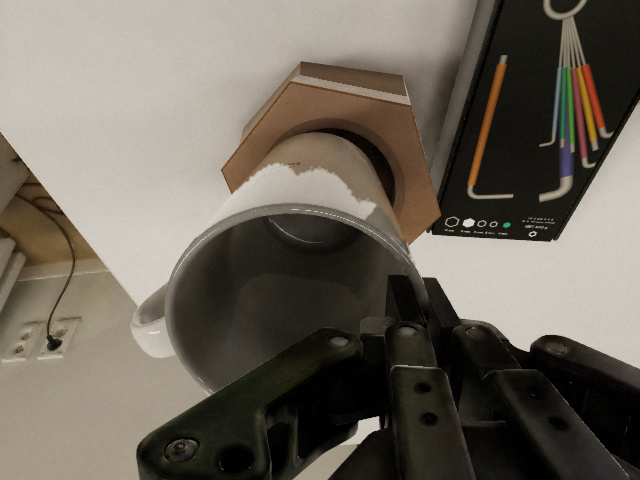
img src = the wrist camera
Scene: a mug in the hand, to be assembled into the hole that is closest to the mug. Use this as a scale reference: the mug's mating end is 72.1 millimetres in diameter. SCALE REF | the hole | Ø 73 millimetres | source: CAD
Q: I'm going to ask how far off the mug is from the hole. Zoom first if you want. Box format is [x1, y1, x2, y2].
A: [50, 70, 400, 420]
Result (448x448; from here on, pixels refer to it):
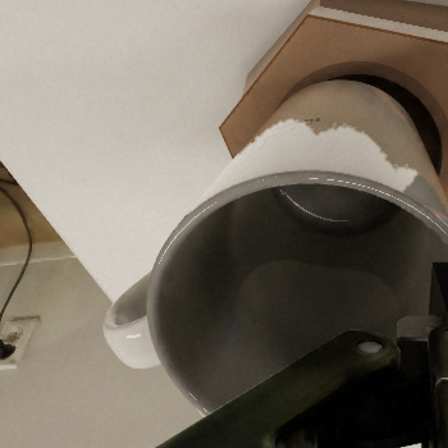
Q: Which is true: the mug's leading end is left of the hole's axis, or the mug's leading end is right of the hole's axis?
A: left
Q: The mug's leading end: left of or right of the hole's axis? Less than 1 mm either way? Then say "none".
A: left
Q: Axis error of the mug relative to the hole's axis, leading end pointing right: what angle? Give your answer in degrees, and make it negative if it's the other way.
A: -4
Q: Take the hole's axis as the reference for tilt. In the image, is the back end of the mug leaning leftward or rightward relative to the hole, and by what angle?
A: Rightward, 4°
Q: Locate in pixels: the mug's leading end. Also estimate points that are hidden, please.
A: (341, 159)
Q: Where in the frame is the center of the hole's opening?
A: (358, 157)
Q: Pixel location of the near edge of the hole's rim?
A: (383, 78)
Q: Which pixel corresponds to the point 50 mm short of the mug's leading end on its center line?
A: (334, 206)
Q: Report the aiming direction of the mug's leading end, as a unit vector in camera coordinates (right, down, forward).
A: [0.05, -0.42, 0.91]
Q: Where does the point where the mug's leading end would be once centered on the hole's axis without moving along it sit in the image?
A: (357, 160)
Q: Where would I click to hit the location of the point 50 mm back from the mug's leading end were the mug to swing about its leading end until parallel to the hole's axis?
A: (326, 204)
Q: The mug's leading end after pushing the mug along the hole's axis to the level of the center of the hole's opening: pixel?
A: (343, 156)
